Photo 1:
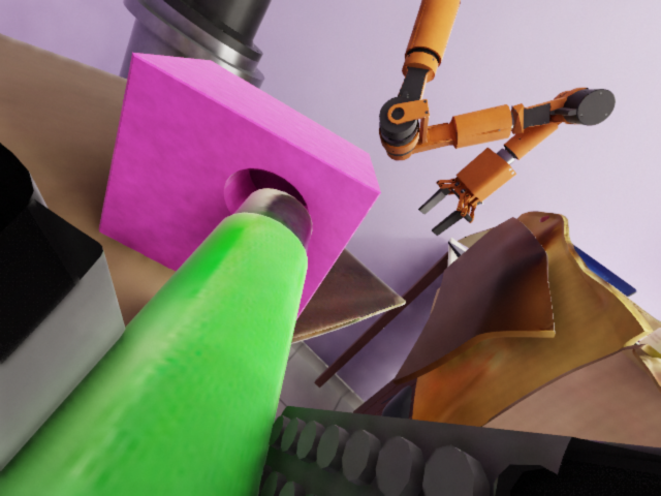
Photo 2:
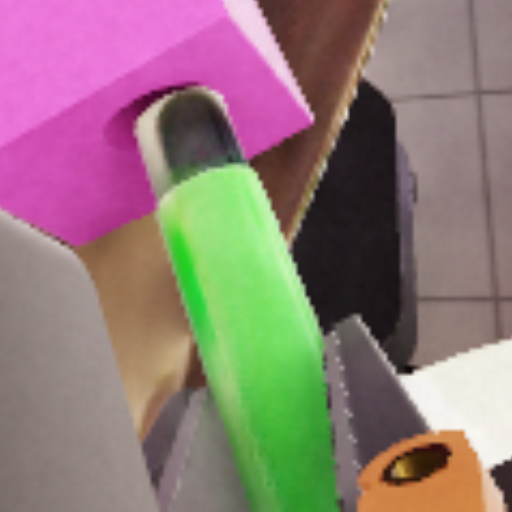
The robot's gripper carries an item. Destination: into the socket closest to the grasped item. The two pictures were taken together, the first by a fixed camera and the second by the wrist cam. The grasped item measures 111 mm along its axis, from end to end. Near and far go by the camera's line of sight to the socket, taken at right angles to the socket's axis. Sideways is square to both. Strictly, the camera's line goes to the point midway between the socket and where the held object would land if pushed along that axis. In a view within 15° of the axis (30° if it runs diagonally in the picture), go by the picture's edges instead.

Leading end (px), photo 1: (281, 213)
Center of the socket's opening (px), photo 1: (267, 206)
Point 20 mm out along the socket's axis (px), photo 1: (247, 241)
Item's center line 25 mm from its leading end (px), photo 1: (258, 259)
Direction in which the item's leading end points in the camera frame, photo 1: [0.05, -0.47, 0.88]
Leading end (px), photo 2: (175, 108)
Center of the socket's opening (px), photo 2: (158, 117)
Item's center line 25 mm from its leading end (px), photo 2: (213, 213)
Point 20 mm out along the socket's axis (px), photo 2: (188, 199)
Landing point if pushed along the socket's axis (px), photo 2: (174, 106)
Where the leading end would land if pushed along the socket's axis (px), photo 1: (281, 212)
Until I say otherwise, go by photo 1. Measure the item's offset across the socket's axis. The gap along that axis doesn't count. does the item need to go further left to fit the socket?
yes
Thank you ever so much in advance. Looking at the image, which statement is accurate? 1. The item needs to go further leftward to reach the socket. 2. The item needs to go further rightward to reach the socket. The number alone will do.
1
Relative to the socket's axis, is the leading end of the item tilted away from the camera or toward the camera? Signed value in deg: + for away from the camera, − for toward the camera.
1
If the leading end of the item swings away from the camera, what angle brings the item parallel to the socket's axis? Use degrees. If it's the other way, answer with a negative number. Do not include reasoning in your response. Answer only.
-1
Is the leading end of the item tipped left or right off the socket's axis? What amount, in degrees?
1° right
